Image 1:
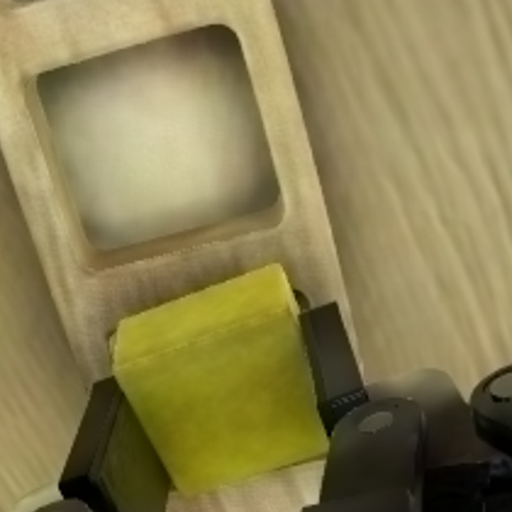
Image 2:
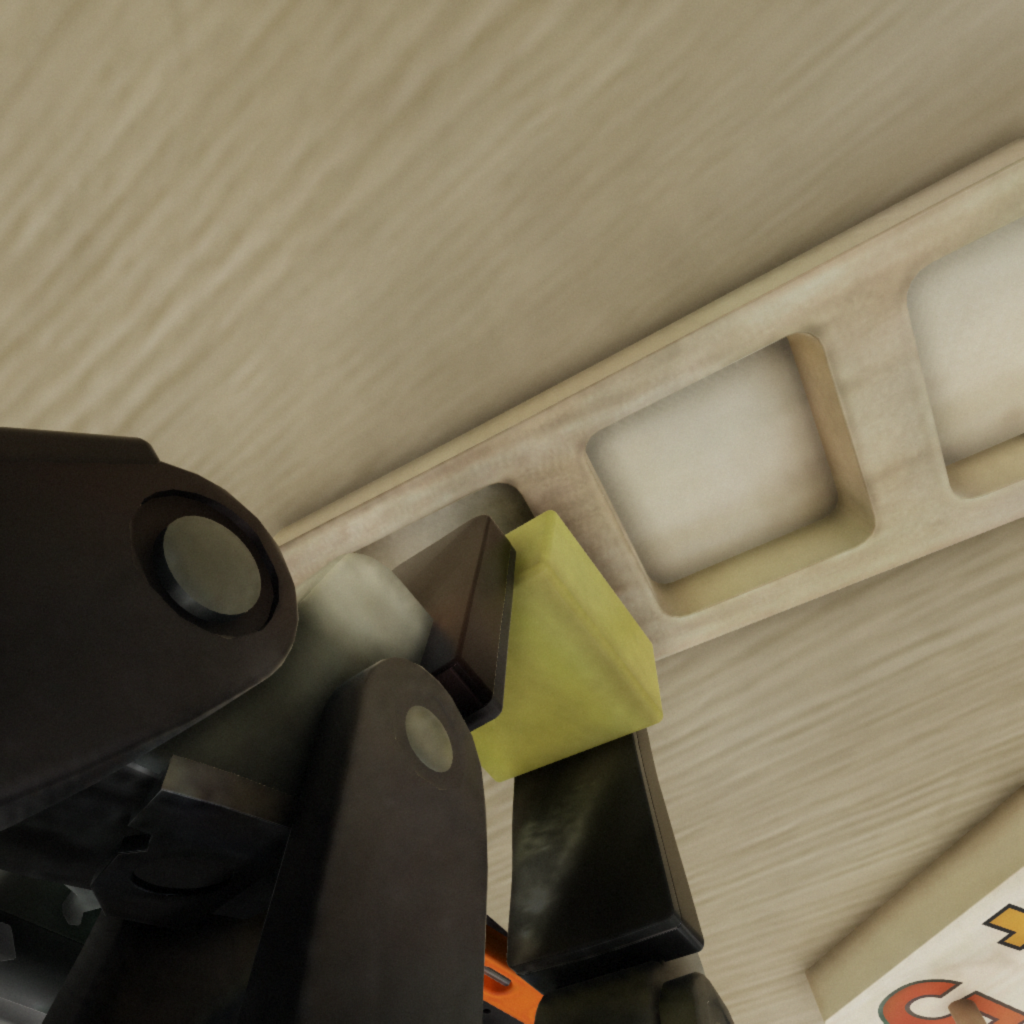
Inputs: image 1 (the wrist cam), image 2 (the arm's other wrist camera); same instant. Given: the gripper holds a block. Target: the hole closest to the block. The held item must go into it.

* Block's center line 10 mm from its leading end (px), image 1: (230, 387)

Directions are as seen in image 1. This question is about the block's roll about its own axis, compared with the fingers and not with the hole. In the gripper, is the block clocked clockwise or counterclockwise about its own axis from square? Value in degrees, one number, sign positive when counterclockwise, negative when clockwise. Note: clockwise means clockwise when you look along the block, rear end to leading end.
1
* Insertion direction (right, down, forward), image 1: [0.06, -0.35, 0.94]

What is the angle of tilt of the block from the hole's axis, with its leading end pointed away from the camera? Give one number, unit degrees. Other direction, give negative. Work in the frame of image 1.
-6

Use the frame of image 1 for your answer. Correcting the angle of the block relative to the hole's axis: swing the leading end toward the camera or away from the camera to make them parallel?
Away
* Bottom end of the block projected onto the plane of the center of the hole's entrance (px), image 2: (529, 597)
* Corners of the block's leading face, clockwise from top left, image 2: (406, 589), (553, 504), (654, 644), (510, 706)
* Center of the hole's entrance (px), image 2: (470, 609)
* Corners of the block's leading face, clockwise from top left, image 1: (116, 319), (279, 259), (334, 392), (183, 444)
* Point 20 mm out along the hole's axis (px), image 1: (230, 449)
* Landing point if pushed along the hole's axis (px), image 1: (228, 343)

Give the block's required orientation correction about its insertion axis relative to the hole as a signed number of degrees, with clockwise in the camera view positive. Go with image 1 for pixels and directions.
8°

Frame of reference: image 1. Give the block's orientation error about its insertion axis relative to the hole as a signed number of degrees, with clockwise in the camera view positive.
-8°
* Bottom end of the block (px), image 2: (529, 616)

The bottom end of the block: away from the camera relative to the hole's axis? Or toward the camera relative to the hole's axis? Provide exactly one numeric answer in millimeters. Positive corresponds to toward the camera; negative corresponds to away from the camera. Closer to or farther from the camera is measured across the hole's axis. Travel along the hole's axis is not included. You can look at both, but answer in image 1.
11.4

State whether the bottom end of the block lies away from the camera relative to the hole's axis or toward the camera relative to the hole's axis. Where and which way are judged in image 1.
Toward
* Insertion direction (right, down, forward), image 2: [0.03, -0.40, 0.92]
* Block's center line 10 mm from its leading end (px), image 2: (523, 655)

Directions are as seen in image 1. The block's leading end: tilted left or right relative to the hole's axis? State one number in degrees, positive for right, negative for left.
-1
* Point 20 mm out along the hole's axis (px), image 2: (456, 683)
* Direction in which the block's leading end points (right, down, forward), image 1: [0.03, -0.44, 0.90]
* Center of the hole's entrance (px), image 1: (229, 396)
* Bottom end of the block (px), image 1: (228, 357)
